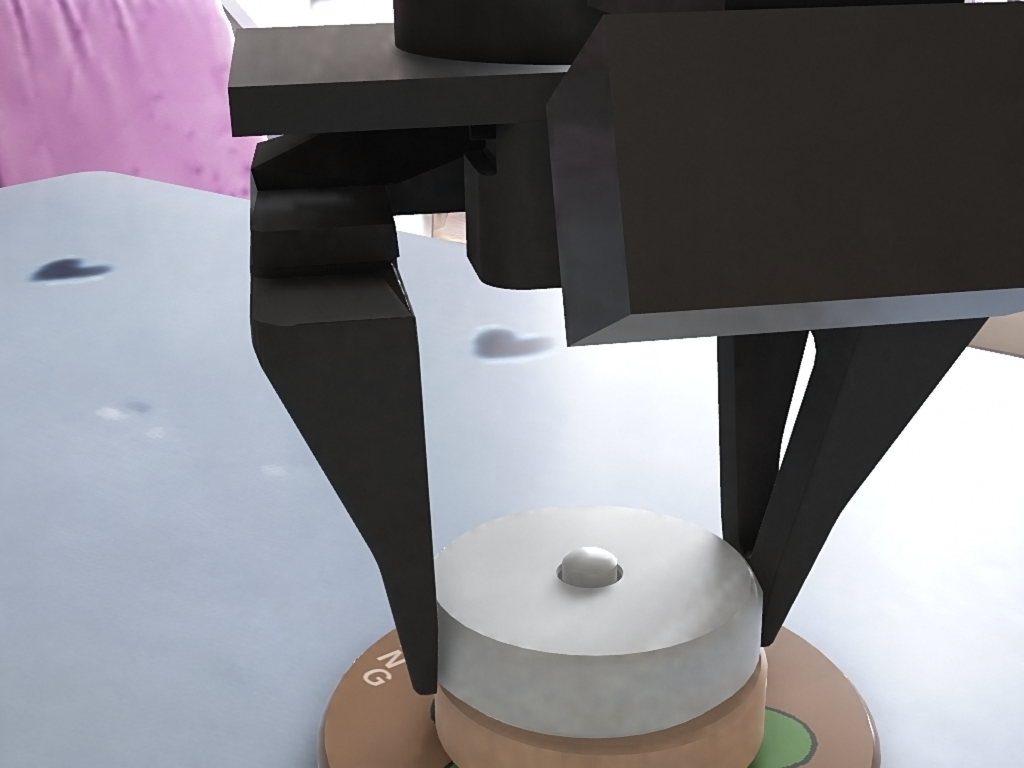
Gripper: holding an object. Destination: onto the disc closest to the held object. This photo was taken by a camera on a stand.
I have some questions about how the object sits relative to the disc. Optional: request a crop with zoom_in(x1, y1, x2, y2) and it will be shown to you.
zoom_in(230, 138, 860, 768)
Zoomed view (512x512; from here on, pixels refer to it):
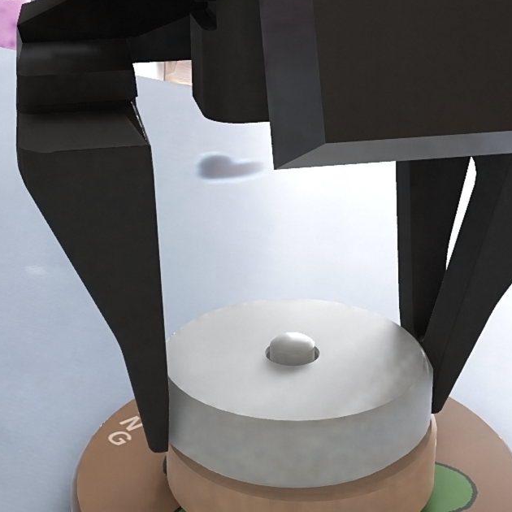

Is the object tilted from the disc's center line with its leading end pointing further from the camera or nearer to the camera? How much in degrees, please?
Nearer, 1.2°

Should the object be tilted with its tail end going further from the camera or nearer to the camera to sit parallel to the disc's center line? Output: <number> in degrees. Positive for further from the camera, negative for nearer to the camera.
-1.2

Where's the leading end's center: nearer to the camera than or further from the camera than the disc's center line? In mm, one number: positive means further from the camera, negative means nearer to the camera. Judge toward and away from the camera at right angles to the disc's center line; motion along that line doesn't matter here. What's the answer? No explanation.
-2

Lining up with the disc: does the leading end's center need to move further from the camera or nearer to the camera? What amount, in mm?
Further, 2 mm

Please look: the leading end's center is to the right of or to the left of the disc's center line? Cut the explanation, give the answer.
Left

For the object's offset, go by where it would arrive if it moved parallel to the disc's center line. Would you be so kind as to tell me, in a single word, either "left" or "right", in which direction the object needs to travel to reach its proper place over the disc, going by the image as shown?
right

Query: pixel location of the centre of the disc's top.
(299,415)

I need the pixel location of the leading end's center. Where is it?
(292,416)

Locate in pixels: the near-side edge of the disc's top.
(299,497)

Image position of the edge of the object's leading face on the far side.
(293,356)

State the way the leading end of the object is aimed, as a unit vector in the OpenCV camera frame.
[0.02, 0.94, 0.34]

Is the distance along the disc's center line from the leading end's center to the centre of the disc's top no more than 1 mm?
Yes

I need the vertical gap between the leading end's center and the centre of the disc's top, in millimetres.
1 mm
